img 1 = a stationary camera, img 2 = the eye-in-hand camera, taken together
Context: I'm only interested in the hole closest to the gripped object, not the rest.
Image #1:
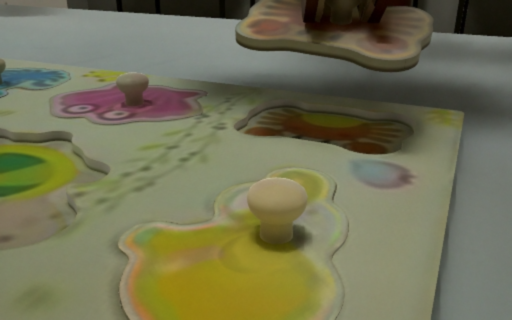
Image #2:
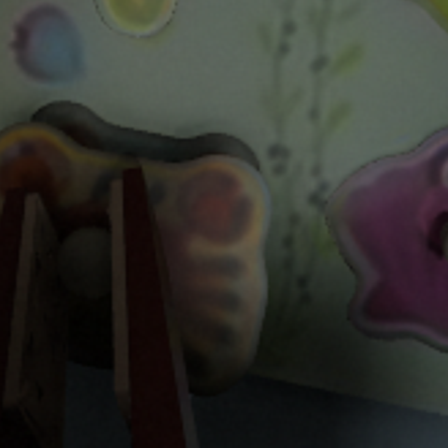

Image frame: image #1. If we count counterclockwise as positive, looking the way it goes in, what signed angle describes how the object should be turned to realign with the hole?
-3°

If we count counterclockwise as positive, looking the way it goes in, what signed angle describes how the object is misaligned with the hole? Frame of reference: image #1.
3°

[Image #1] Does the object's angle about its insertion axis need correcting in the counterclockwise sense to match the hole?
No.

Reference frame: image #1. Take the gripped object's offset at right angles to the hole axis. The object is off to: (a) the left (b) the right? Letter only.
b

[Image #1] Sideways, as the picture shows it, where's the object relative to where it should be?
Too far right

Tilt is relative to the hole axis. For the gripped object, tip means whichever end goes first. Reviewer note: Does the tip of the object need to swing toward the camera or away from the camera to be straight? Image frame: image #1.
The tip needs to swing 14° toward the camera.

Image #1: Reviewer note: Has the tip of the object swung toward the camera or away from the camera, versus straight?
The tip has swung 14° away from the camera.
